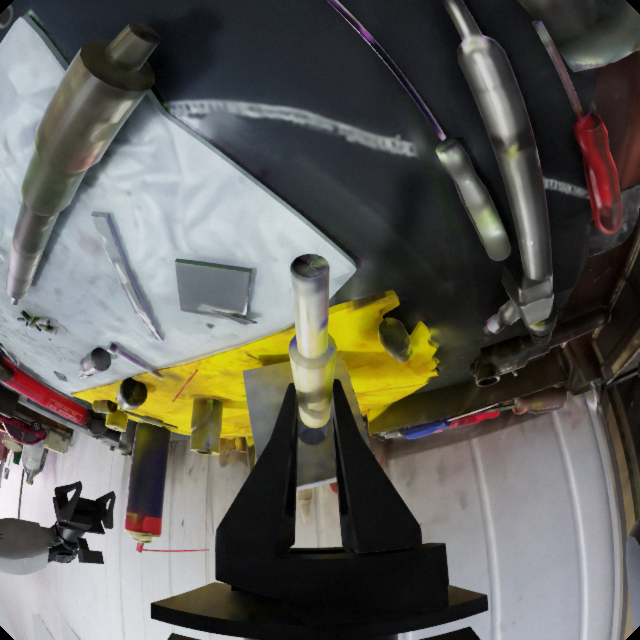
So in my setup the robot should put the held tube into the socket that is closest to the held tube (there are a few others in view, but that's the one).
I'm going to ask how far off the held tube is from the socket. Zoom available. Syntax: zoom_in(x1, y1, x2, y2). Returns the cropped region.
zoom_in(260, 330, 370, 440)
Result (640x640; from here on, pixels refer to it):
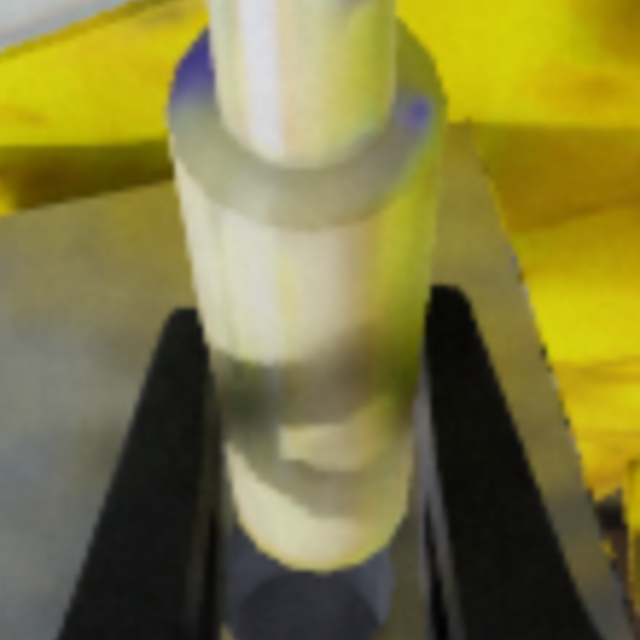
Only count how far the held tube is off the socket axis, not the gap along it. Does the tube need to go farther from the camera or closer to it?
Closer to the camera, by 5.9 mm.
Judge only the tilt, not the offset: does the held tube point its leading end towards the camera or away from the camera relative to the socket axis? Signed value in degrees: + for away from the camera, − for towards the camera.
-1
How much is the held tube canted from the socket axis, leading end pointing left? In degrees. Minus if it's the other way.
-1
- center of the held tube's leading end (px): (321, 490)
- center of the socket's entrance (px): (302, 581)
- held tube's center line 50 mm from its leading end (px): (313, 285)
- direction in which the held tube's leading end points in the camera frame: [0.00, 0.58, 0.81]
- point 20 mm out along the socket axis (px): (301, 531)
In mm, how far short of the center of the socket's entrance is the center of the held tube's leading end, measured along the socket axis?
Can't tell exactly when looking along the axis: about 4 to 25 mm. A look from the side would help.
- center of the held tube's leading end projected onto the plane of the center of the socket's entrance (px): (320, 529)
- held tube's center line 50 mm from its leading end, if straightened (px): (322, 292)
